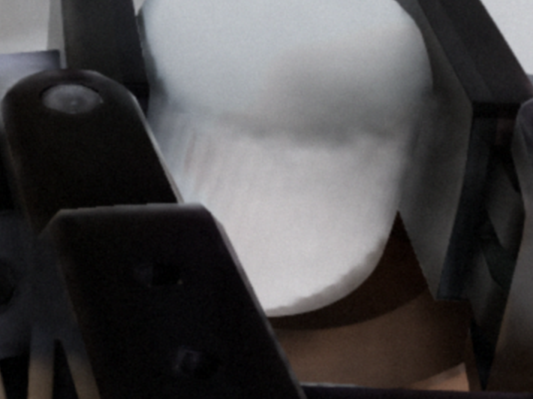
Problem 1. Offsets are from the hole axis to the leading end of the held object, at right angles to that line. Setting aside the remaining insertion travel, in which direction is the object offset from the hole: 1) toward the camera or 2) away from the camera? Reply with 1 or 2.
1
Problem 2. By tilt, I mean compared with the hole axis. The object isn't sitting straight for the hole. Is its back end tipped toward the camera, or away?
Toward
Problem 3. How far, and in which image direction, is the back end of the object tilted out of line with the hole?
14° to the right
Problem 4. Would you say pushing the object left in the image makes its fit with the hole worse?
Yes
